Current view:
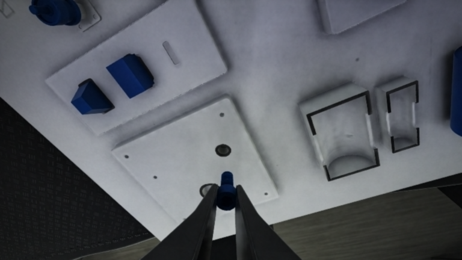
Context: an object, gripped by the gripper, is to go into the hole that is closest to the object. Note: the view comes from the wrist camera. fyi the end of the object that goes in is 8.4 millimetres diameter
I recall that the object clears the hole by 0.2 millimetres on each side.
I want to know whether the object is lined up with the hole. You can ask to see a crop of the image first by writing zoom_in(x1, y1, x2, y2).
zoom_in(170, 140, 270, 240)
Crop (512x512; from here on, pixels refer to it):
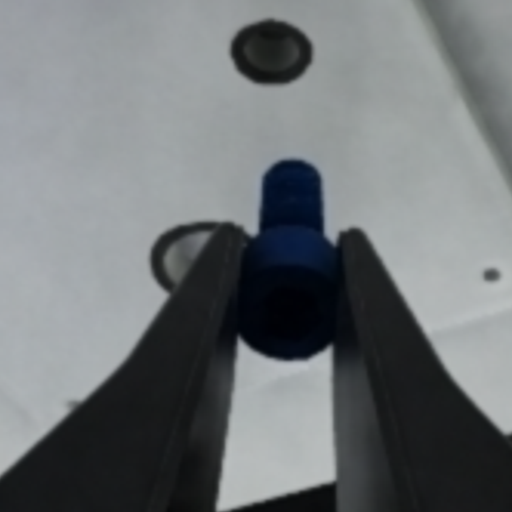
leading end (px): (292, 183)
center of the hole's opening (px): (271, 53)
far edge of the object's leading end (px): (290, 210)
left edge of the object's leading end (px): (261, 181)
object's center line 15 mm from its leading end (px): (289, 246)
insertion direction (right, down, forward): [0.02, -0.50, 0.87]
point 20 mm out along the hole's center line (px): (263, 136)
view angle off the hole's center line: 36 deg
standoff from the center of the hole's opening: 25.8 mm
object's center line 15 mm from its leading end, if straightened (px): (287, 267)
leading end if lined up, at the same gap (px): (260, 164)
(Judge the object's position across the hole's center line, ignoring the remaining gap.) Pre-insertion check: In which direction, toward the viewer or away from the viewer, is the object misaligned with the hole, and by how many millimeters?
Away from the viewer, 3.1 mm
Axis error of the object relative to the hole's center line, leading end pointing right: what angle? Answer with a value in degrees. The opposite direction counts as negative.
0
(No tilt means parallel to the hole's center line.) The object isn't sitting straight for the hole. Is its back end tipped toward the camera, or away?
Toward
